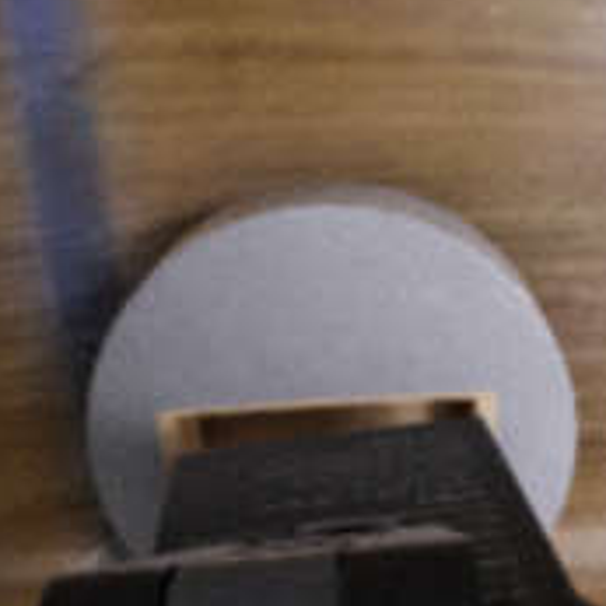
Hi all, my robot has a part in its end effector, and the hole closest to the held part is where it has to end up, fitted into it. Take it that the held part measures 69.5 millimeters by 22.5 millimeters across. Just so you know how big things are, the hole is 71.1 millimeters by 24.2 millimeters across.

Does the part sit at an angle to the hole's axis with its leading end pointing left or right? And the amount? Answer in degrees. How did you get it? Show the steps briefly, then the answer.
Leading end at (333, 478)
10 mm back along its center line: (336, 497)
If it were straight, that would be at (331, 499)
The difference has a component of 4.3 px right
At about 4.62 px/mm, that's 4.3 / 4.62 = 0.9 mm
Its back end leans asin(0.9 / 10) = 5° that way, so its leading end points left
Answer: left, 5°
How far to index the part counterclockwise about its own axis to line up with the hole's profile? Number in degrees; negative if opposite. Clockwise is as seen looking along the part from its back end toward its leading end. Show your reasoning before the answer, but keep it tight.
Across its leading end, its midline runs from (181, 499) to (485, 460)
Matched to the hole, that would run from (181, 495) to (485, 464)
So it's rolled about 2° counterclockwise
Answer: -2
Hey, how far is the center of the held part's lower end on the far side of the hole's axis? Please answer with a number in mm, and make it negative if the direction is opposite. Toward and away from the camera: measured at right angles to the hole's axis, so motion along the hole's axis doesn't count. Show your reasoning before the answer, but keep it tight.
Leading end at (333, 478), hole at (328, 452)
Gap along the axis ≈ 14.4 mm
Pushed straight in, it lands at (336, 451)
Its miss has a component of 1.3 px towards the camera
Scale that way ≈ 3.78 px/mm
Offset = 1.3 / 3.78 = 0.3 mm
Answer: -0.3
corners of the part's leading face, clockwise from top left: (172, 454), (483, 414), (487, 504), (190, 542)
